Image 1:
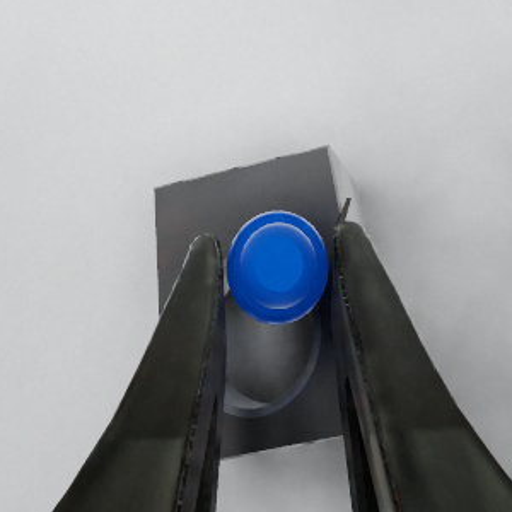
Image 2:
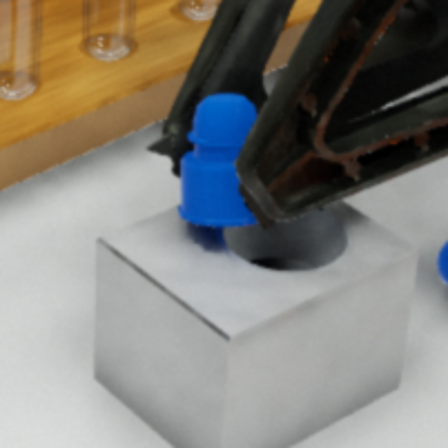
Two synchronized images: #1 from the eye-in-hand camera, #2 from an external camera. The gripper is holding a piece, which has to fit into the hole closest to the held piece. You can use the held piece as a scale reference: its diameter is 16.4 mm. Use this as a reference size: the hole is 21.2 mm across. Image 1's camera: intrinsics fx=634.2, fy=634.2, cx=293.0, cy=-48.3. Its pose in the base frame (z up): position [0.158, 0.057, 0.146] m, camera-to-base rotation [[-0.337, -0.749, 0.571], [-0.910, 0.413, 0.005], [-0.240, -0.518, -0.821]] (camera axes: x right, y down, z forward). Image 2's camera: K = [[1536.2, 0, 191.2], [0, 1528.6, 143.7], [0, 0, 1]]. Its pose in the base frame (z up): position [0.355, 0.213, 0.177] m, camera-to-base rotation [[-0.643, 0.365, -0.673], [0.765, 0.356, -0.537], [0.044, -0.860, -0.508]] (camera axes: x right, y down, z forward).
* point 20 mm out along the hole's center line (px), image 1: (208, 324)
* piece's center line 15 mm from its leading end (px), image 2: (226, 127)
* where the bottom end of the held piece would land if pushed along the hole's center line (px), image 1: (283, 269)
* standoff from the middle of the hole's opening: 4 mm
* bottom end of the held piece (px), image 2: (227, 212)
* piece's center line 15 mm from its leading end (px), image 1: (278, 264)
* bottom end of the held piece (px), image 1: (276, 266)
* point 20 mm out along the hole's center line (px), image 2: (294, 134)
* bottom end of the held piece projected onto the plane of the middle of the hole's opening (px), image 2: (225, 232)
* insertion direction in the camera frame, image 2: [-0.04, 0.86, 0.51]
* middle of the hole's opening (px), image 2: (285, 235)
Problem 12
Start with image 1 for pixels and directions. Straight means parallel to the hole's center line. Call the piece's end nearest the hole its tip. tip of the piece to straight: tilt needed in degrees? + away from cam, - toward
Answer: -17°
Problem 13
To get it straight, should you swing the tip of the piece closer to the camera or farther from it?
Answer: closer
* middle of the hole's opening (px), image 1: (251, 329)
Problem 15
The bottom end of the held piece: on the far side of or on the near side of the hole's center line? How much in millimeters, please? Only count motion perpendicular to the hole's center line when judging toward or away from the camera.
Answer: 3 mm to the near side
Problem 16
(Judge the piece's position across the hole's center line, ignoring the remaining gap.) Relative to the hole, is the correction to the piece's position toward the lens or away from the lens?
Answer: Away from the lens
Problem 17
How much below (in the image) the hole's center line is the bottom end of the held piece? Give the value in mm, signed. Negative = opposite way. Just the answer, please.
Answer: -10
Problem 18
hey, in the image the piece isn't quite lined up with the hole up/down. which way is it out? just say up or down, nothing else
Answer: up
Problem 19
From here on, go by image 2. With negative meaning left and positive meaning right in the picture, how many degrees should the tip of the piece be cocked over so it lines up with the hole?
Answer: -5°
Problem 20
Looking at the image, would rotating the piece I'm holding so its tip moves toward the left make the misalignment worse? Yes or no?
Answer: No
